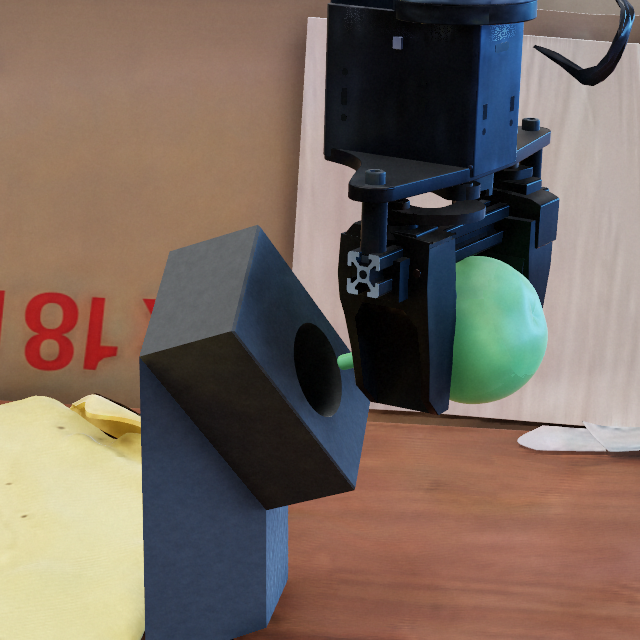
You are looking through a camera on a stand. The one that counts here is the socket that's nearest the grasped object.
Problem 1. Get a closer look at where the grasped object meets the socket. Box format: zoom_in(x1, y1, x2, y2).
zoom_in(230, 210, 620, 600)
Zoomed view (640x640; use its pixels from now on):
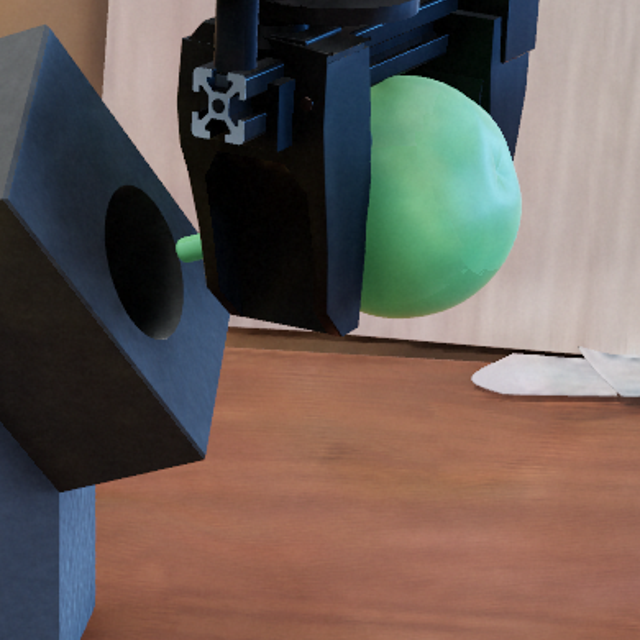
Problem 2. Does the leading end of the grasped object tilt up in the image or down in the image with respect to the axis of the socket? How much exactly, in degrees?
0.6 degrees up
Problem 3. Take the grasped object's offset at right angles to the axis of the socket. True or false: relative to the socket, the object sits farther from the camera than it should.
True
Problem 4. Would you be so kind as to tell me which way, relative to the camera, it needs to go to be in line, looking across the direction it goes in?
Toward the camera
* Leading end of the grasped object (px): [180, 251]
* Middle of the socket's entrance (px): [144, 262]
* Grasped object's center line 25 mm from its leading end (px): [308, 219]
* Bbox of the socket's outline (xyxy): [104, 184, 183, 339]
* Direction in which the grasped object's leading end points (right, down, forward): [-0.87, 0.23, 0.44]
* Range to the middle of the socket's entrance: 54.0 cm
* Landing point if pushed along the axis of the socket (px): [159, 256]
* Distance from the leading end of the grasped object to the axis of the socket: 6.1 mm
